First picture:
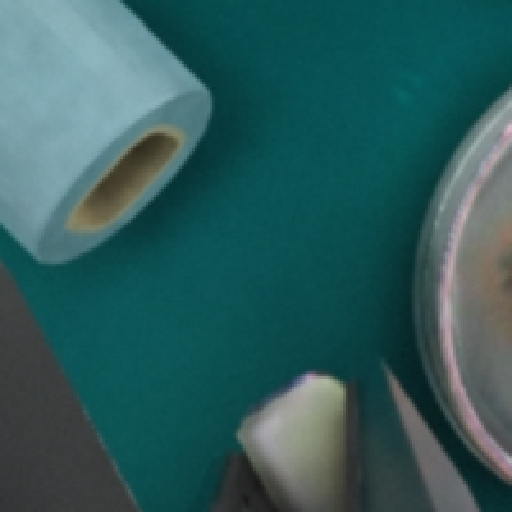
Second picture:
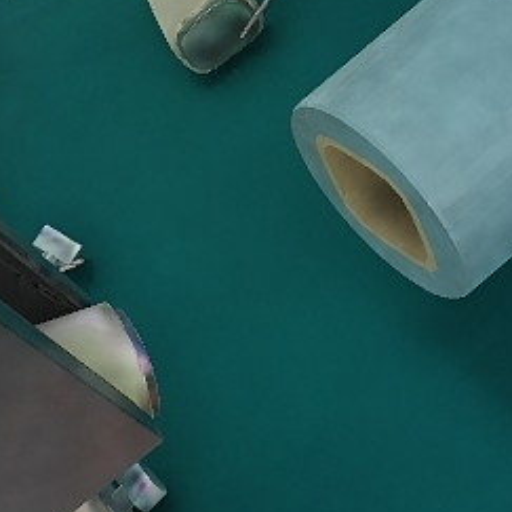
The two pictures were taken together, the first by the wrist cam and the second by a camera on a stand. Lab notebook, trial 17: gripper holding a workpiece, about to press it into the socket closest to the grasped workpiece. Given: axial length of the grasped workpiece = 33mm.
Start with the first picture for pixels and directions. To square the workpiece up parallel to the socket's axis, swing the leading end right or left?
left

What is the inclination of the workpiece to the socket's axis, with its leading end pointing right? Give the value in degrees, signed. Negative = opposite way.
14

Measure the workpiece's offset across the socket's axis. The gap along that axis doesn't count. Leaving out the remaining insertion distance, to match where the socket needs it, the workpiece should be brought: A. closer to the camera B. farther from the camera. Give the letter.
A

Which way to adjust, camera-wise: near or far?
Near.

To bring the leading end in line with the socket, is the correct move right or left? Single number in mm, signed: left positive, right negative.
-5.8

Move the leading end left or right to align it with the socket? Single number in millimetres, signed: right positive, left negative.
5.8

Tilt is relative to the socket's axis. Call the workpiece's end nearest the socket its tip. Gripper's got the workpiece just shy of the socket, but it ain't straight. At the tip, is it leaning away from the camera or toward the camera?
Away

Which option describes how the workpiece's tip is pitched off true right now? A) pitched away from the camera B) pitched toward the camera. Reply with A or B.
A

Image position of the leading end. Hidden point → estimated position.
(285,397)

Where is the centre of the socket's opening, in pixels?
(128,180)

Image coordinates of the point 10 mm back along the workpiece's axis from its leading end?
(320,458)

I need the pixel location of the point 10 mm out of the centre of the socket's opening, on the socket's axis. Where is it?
(180,232)

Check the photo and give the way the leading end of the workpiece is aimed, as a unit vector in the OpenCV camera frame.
[-0.50, -0.84, 0.22]

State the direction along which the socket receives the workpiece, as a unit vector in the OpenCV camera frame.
[-0.71, -0.71, -0.03]

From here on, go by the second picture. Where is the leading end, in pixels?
(141,360)

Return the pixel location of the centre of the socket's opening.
(375,203)

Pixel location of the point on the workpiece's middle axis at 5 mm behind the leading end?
(106,373)

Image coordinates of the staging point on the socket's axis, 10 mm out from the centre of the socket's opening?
(317,252)

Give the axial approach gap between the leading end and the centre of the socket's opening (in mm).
36.1

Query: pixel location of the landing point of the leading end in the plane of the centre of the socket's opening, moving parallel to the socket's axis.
(347,187)

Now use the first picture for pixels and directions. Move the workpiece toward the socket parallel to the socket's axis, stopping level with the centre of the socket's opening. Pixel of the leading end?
(100,212)
